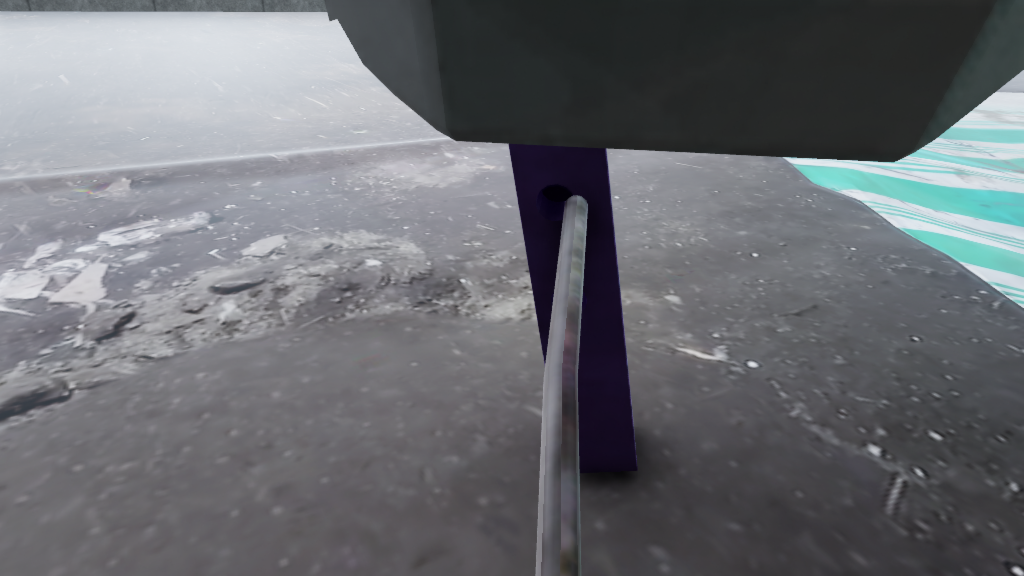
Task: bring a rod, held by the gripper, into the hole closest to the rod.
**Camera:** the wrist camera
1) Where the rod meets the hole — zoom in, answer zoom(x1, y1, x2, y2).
zoom(510, 140, 650, 280)
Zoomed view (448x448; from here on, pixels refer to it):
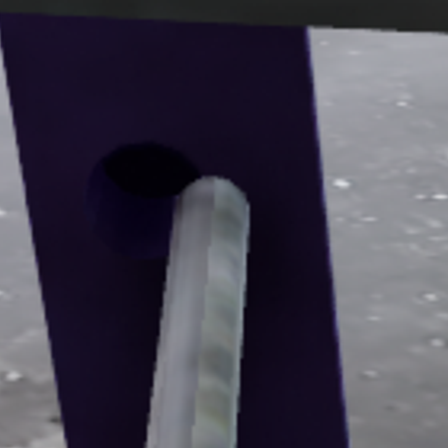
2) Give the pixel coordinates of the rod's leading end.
[212, 200]
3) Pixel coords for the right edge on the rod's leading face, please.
[246, 203]
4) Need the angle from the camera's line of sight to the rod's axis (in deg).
29.7°
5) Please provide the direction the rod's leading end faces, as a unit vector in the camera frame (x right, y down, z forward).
[0.11, -0.61, 0.79]
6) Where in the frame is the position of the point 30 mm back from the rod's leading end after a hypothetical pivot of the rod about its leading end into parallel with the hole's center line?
[203, 309]
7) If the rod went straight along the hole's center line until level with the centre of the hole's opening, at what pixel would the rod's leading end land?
[212, 198]
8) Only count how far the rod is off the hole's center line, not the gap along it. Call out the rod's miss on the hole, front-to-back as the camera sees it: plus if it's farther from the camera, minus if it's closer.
-1 mm
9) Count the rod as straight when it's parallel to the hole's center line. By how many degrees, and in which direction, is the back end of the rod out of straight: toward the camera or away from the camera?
11.3°, away from the camera
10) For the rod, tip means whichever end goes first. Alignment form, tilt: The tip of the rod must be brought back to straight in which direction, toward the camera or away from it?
The tip must be brought back 11.3° away from the camera.
